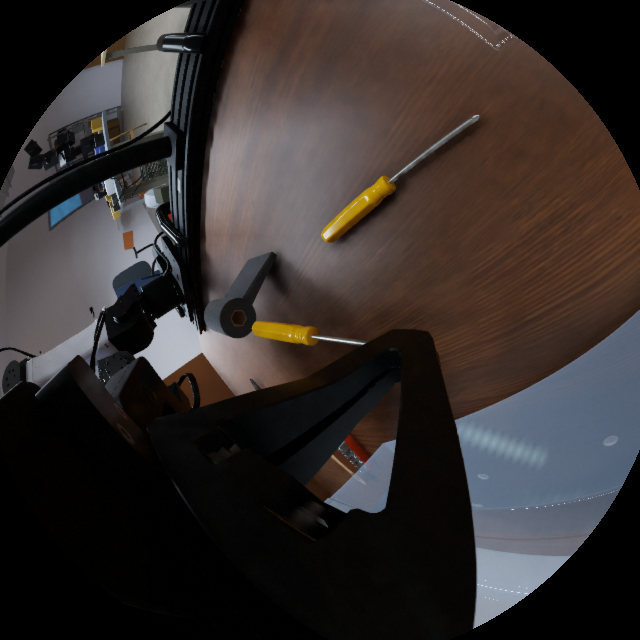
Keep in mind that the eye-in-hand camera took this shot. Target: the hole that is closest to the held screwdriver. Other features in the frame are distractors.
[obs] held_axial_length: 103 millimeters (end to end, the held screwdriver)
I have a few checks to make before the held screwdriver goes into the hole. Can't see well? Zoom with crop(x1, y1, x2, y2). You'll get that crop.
crop(190, 270, 290, 370)
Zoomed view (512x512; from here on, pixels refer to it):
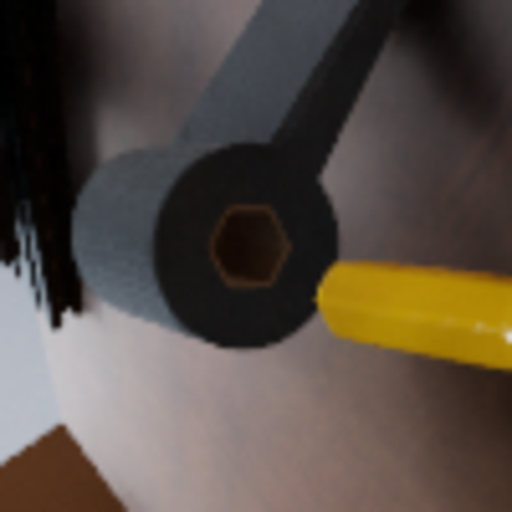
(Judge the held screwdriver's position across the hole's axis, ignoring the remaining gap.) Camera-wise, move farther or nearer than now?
Nearer
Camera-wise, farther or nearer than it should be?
Farther
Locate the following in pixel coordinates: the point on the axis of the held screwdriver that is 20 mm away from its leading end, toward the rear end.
(432, 311)
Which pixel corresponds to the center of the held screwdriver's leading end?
(344, 297)
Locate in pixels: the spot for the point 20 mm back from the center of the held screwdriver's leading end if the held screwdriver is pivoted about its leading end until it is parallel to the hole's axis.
(429, 314)
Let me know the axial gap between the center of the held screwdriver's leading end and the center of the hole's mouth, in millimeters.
26.5
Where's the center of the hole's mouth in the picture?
(249, 247)
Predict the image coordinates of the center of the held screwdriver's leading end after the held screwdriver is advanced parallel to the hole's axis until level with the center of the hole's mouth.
(258, 280)
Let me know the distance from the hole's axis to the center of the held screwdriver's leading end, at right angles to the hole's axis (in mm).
4.9
